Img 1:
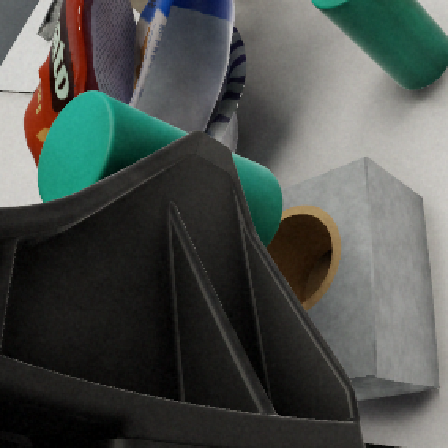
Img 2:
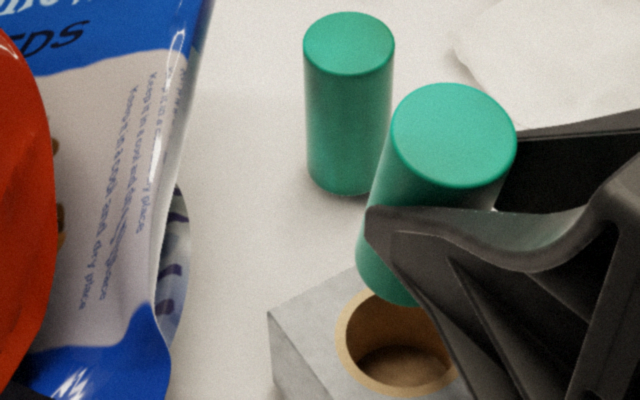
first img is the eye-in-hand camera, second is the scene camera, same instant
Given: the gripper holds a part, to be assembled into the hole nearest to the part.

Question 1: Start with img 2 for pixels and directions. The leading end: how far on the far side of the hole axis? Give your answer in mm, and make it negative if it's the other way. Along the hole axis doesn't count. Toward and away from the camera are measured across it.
7
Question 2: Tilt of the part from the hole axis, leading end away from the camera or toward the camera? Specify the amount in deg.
Away, 7°
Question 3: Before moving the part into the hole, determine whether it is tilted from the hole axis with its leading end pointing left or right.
Left
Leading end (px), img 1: [243, 212]
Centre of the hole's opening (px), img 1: [289, 261]
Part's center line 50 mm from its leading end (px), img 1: [105, 164]
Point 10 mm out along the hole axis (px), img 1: [269, 252]
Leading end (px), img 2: [408, 259]
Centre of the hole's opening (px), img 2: [403, 336]
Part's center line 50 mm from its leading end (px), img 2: [445, 156]
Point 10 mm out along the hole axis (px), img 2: [404, 316]
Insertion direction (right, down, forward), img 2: [0.01, 0.63, 0.78]
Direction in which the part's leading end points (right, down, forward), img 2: [-0.11, 0.52, 0.85]
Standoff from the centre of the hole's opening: 27 mm
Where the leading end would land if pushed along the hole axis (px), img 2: [404, 315]
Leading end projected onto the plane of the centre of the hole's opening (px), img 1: [300, 242]
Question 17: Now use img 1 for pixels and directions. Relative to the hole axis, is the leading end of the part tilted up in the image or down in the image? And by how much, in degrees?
Up, 7°
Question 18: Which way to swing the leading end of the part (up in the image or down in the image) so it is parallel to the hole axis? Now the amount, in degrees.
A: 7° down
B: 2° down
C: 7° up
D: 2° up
A
